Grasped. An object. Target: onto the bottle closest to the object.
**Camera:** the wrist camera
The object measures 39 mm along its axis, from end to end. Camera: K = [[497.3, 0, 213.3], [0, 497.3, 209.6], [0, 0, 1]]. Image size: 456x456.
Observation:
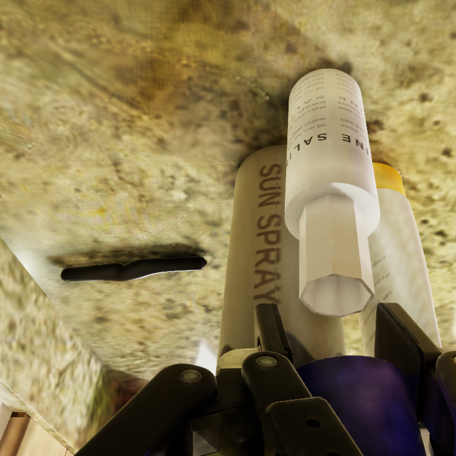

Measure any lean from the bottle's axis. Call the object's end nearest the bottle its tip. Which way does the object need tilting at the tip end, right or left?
Right
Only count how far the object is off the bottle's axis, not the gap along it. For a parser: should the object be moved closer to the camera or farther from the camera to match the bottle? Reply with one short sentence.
It should be moved closer to the camera.
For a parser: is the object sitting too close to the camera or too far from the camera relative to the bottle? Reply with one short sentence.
It is too far from the camera.
